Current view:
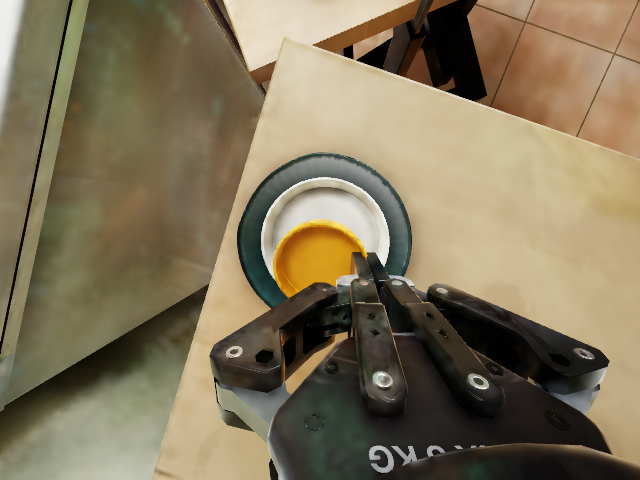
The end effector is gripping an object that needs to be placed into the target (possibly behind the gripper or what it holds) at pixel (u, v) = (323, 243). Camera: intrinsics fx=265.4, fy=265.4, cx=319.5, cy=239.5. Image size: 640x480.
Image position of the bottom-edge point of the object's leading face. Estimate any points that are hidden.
(322, 300)
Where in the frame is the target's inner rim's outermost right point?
(385, 243)
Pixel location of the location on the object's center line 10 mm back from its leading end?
(320, 268)
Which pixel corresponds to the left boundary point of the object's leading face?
(277, 260)
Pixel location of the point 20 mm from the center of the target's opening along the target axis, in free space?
(322, 247)
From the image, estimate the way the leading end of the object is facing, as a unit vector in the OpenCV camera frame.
[0.08, -0.33, 0.94]
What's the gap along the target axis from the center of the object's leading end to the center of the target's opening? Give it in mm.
Hard to tell from nearly end-on: probably 8 to 28 mm. A side view would help.
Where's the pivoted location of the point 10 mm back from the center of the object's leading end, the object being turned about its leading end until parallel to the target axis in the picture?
(320, 264)
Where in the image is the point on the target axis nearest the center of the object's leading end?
(322, 247)
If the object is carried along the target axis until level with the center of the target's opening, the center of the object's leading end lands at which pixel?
(322, 255)
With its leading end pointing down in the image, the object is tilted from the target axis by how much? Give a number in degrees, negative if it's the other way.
-12
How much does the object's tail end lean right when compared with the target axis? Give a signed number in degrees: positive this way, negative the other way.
-2
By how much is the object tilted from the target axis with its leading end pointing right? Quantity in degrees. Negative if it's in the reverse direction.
2
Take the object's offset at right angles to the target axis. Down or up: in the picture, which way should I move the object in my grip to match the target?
up
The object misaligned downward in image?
Yes
